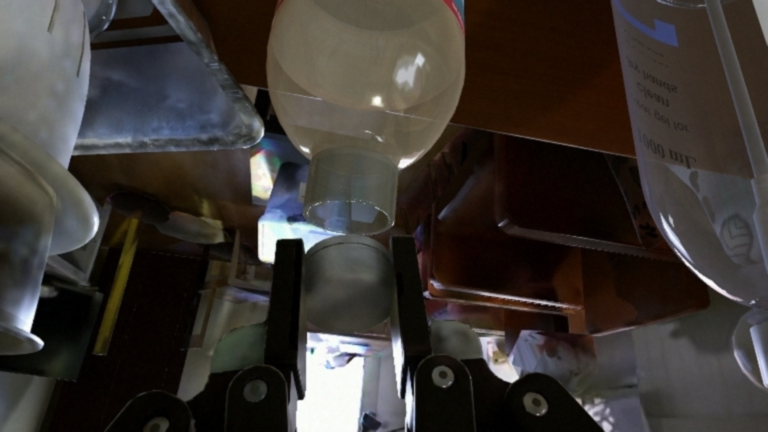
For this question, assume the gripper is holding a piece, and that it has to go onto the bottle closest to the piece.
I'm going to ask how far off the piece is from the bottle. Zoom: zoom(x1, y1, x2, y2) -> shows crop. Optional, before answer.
zoom(260, 140, 450, 330)
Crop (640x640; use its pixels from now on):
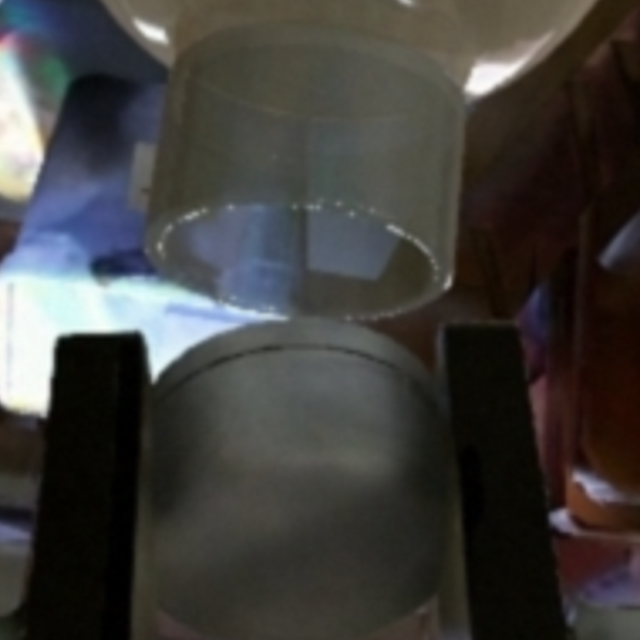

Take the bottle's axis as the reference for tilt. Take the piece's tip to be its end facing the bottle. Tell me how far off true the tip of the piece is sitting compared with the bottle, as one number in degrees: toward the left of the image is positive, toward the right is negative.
7°

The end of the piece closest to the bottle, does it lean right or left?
It leans left.

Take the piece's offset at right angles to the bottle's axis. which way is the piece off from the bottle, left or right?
right

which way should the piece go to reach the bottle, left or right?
left

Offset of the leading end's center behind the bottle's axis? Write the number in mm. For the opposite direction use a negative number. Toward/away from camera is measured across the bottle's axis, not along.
11

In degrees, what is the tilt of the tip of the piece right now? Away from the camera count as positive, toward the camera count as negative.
+26°

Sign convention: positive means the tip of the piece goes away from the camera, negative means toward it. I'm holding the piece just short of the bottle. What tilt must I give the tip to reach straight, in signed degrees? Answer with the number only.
-26

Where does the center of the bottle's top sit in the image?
[297, 265]

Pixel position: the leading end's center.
[292, 424]

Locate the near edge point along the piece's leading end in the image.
[296, 312]

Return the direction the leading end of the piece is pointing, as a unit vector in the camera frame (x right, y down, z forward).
[-0.10, -0.65, 0.75]

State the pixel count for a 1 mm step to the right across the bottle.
12.0

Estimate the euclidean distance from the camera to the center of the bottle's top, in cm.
13.6 cm

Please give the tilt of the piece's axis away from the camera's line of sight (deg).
47

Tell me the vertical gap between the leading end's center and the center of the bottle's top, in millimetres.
10

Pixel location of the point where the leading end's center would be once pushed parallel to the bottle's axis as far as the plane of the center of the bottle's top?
[305, 313]

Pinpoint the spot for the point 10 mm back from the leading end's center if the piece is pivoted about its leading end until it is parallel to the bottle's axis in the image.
[279, 537]

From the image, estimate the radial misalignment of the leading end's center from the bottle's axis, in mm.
11
